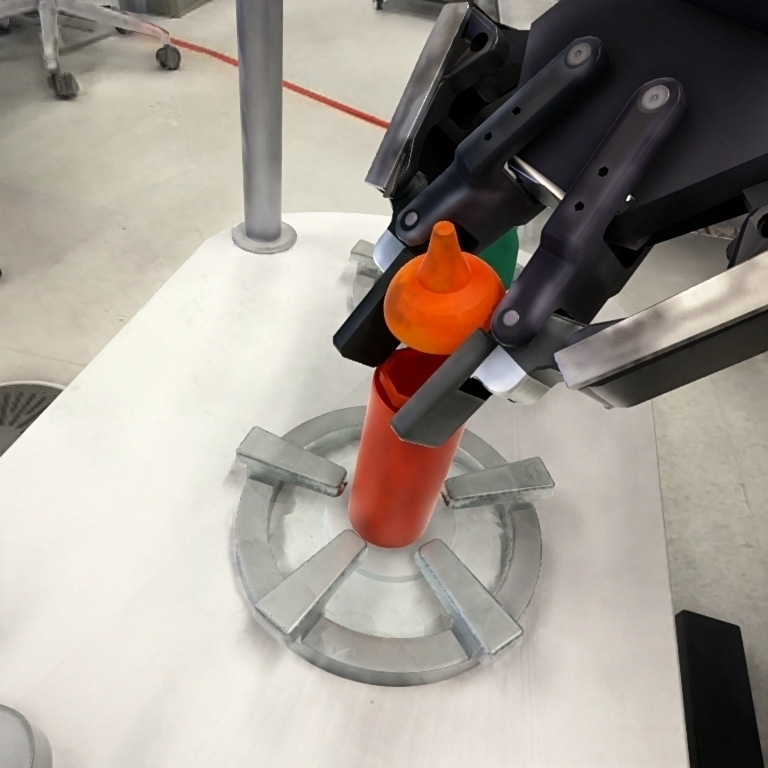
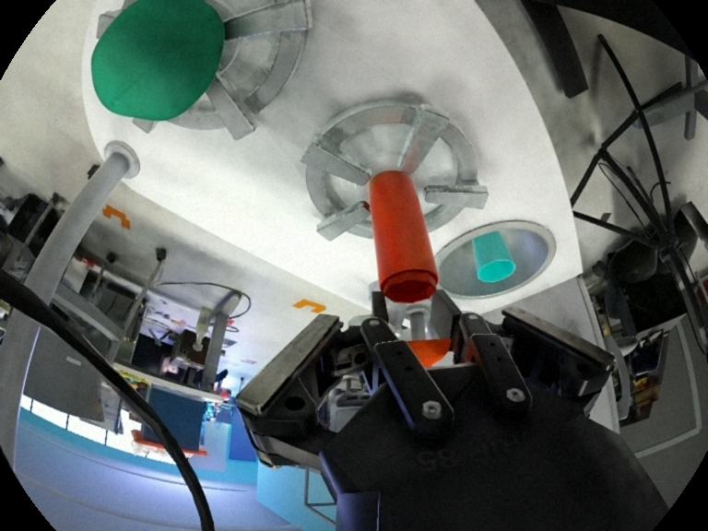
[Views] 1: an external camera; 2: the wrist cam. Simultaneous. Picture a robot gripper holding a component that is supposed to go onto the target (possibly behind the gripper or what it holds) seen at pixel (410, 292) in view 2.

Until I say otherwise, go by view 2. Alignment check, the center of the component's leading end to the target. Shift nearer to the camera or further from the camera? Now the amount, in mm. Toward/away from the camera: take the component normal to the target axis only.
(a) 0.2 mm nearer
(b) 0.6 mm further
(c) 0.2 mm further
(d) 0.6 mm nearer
d

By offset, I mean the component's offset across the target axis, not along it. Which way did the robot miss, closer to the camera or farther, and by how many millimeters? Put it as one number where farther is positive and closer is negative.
+0.6 mm

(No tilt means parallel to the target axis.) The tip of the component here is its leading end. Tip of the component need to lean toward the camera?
No
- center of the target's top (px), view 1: (427, 374)
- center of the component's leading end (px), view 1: (445, 307)
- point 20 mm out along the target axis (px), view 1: (437, 326)
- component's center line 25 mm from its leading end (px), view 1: (441, 238)
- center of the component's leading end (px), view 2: (416, 340)
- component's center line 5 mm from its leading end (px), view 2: (417, 350)
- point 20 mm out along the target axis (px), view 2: (412, 325)
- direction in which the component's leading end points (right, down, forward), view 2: [0.01, -0.95, 0.32]
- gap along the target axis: 28.4 mm
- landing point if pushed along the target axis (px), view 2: (413, 292)
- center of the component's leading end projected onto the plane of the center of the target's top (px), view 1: (429, 378)

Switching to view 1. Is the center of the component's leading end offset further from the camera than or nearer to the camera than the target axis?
nearer

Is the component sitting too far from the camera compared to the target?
No
